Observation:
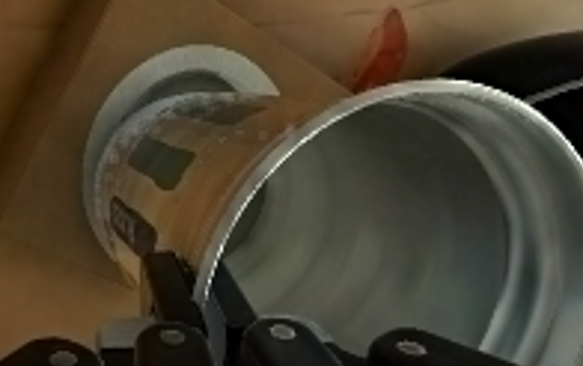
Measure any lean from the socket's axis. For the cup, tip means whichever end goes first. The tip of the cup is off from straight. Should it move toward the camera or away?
toward
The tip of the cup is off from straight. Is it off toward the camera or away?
away
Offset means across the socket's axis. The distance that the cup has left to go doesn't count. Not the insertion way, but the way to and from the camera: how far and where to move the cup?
6.1 mm farther from the camera
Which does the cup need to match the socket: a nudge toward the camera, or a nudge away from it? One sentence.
It needs a nudge away from the camera.
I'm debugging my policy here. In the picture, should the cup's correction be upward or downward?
Upward
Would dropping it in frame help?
No
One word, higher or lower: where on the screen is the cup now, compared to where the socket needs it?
lower
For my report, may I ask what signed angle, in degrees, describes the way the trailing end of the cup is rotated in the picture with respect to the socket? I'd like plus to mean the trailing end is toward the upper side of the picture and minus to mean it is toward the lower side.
-3°
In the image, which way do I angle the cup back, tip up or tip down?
Tip down
